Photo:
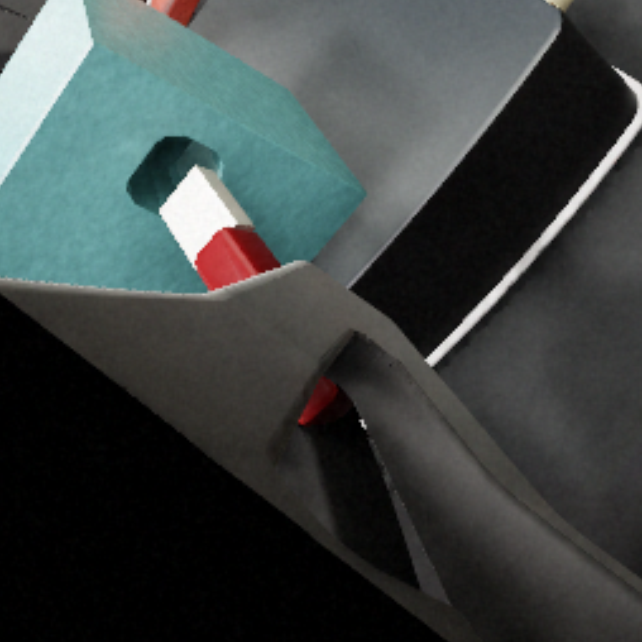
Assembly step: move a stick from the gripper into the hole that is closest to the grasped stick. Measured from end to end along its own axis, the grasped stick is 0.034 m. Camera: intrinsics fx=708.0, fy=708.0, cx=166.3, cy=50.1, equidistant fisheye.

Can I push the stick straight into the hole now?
No. Swing the stick's tail end 11 degrees to the left and 16 degrees toward the viewer, pivoting on its leading end. Then guide it straight in.
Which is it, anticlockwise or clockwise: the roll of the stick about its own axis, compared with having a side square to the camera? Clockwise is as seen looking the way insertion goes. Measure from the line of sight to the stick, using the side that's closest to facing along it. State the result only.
Anticlockwise
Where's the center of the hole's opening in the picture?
(175, 178)
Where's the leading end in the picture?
(185, 190)
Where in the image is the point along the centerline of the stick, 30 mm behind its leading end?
(318, 380)
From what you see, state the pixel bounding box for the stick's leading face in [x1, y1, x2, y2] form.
[157, 164, 214, 215]
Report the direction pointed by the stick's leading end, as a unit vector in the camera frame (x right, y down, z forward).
[-0.43, -0.53, 0.73]
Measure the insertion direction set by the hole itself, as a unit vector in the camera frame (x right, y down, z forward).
[-0.18, -0.38, 0.91]
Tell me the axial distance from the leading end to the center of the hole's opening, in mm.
4.2 mm
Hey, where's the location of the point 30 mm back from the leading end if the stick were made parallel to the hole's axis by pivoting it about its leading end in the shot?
(252, 366)
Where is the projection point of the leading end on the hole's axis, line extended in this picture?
(181, 196)
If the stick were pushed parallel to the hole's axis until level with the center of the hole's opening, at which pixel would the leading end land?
(179, 172)
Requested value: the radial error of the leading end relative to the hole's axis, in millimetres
1.0 mm
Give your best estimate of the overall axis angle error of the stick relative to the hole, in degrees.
20 degrees
